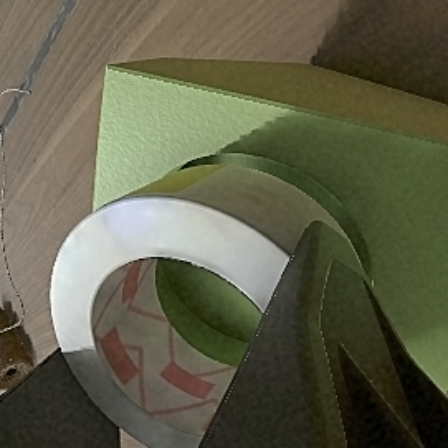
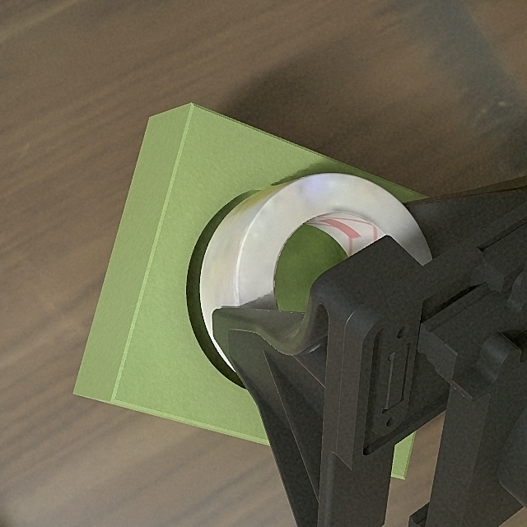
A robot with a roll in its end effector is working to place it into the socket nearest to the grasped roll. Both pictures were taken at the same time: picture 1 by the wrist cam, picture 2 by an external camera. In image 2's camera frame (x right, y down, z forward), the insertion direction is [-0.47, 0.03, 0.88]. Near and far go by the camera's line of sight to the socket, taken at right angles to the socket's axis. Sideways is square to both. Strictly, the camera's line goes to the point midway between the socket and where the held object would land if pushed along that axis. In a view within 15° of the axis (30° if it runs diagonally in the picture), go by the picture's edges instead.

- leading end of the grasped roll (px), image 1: (231, 296)
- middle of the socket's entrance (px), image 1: (242, 278)
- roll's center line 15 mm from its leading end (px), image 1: (206, 325)
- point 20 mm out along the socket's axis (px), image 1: (217, 316)
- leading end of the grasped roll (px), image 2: (297, 290)
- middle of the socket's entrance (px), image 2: (281, 290)
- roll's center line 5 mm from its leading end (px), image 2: (305, 289)
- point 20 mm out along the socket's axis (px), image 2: (313, 290)
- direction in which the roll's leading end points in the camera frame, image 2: [-0.42, 0.07, 0.90]
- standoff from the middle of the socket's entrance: 10.0 mm
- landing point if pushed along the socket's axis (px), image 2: (282, 290)
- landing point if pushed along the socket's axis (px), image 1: (243, 278)
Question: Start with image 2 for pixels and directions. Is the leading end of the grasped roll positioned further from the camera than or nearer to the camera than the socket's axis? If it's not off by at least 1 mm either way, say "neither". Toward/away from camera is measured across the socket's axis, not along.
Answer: neither
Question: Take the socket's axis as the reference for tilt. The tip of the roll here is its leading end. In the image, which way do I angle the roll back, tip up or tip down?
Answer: Tip up
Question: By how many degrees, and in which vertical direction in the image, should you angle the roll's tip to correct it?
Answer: 3° up
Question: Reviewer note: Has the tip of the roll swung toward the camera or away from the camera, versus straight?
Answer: The tip has swung 3° away from the camera.
